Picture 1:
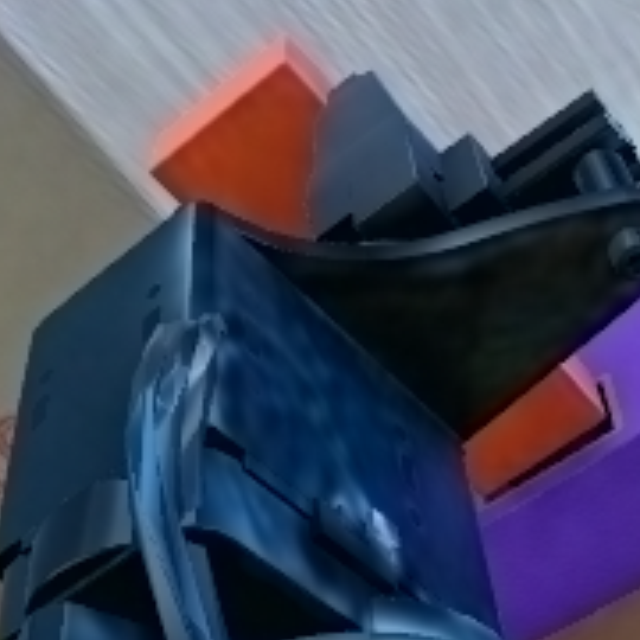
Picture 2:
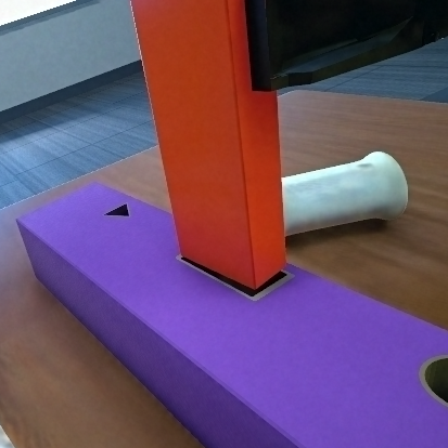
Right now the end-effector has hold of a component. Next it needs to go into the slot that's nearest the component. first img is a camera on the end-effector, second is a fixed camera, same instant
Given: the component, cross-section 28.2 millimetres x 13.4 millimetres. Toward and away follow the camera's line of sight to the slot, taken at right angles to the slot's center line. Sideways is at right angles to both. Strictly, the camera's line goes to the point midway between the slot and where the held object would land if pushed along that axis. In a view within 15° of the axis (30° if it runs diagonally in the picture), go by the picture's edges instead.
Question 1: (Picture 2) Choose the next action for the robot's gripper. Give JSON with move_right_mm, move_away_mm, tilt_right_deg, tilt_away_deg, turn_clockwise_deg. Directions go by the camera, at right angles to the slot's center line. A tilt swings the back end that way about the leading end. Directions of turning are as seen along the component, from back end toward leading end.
{"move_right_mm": -0.1, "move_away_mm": 0.0, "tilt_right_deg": 2, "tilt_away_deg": 2, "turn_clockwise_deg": 3}

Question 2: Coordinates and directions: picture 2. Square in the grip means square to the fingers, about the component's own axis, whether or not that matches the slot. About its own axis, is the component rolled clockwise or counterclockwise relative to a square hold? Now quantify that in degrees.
1° counterclockwise
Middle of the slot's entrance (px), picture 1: [543, 442]
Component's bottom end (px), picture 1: [538, 437]
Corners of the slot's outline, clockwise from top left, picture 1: [477, 454], [601, 379], [615, 429], [484, 505]
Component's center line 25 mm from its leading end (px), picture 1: [457, 353]
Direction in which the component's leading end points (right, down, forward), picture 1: [0.61, 0.64, 0.47]
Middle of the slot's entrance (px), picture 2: [229, 265]
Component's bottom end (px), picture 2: [229, 261]
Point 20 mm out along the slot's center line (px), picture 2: [224, 209]
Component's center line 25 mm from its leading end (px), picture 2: [220, 190]
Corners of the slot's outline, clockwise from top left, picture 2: [179, 258], [212, 240], [288, 274], [252, 297]
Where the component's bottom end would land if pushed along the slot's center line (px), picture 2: [230, 265]
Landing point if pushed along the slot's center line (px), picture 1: [543, 443]

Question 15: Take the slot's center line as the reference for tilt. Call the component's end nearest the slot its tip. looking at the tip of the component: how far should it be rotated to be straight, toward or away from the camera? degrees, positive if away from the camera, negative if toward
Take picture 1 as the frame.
+3°

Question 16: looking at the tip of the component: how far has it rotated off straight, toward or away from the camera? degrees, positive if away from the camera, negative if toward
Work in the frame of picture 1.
-3°
